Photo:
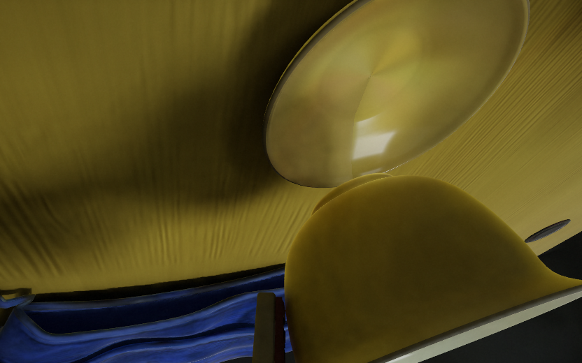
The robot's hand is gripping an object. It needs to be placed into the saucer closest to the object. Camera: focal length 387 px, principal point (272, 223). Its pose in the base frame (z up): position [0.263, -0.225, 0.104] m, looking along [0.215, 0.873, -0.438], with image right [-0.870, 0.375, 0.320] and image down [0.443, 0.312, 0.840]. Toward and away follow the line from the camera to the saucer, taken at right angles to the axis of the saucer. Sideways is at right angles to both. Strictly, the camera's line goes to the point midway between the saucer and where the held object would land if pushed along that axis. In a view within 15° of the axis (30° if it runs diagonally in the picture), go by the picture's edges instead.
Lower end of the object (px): (353, 202)
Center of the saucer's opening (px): (391, 107)
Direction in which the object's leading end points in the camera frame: [-0.31, -0.84, 0.45]
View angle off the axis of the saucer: 57°
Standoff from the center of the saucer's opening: 23.6 mm
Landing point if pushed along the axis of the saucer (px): (328, 152)
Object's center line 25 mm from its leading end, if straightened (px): (384, 263)

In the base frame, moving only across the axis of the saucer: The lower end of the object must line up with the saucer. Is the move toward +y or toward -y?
-y

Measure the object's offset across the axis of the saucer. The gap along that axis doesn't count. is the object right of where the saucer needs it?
no

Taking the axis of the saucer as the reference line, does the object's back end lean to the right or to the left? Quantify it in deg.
0°

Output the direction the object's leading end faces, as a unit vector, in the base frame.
[0.00, 0.01, -1.00]

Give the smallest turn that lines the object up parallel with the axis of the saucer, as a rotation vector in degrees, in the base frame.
[-1, 0, 0]

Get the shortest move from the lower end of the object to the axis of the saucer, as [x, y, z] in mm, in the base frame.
[-26.7, -6.8, 0.0]

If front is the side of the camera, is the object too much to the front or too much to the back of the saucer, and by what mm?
Too much to the back, 4.2 mm.

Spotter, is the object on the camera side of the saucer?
No

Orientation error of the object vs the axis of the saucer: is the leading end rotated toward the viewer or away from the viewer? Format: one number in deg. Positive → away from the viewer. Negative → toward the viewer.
1
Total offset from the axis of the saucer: 27.6 mm
